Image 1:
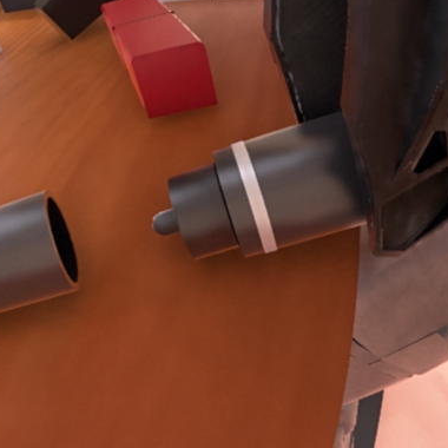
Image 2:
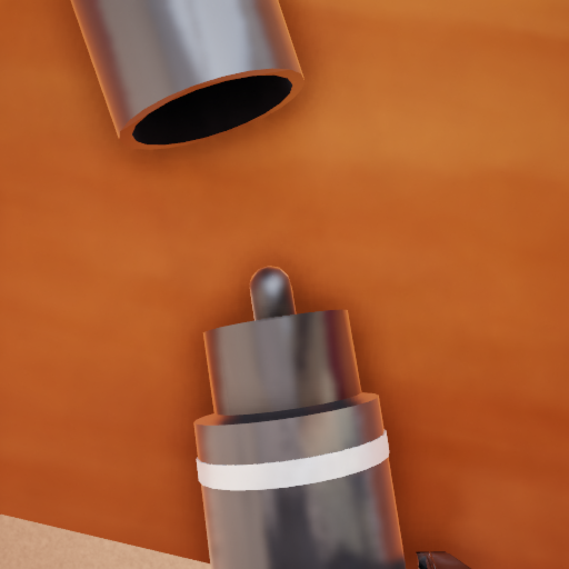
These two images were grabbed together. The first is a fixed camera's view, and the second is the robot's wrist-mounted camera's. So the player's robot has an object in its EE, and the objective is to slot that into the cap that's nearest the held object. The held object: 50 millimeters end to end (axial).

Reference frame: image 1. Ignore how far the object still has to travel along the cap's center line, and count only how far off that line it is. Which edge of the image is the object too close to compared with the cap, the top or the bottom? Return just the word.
bottom
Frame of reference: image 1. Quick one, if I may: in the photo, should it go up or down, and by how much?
Up, 3.0 mm
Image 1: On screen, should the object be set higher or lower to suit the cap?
higher
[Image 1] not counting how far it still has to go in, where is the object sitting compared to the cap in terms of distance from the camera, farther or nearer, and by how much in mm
farther, 2.3 mm
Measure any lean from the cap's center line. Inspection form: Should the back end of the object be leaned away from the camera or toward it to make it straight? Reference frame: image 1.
The back end should be leaned 14° away from the camera.
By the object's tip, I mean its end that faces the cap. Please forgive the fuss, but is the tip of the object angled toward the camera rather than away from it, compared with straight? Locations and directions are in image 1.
No
